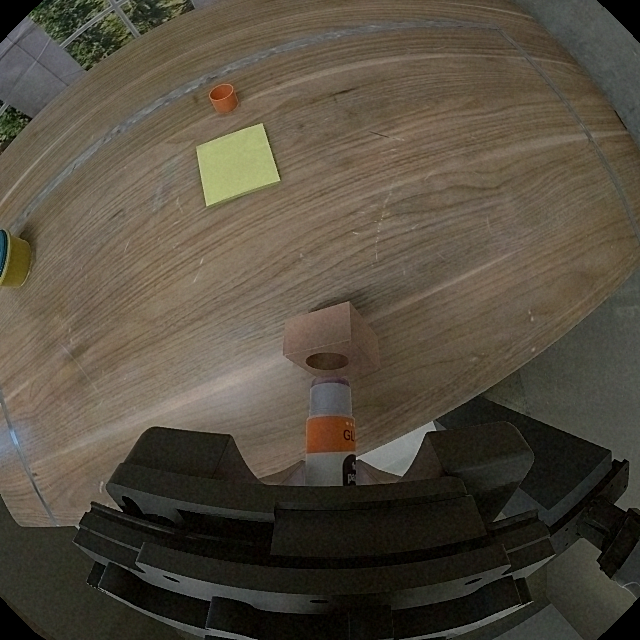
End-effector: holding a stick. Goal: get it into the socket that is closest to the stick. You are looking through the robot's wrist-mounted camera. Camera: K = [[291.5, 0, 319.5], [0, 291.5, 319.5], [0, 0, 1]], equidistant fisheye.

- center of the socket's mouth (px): [327, 361]
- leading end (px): [330, 381]
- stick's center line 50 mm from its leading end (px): [330, 464]
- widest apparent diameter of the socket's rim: 44 px
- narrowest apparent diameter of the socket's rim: 17 px
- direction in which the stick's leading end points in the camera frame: [0.01, -0.83, 0.57]
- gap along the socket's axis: 13.0 mm
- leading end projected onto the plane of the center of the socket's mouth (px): [330, 361]
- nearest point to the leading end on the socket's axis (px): [327, 381]
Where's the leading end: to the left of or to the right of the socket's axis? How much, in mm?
right, 1.7 mm
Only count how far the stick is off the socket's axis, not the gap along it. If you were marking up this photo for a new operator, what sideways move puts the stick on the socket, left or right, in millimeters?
Left, 1.7 mm
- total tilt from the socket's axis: 3 degrees
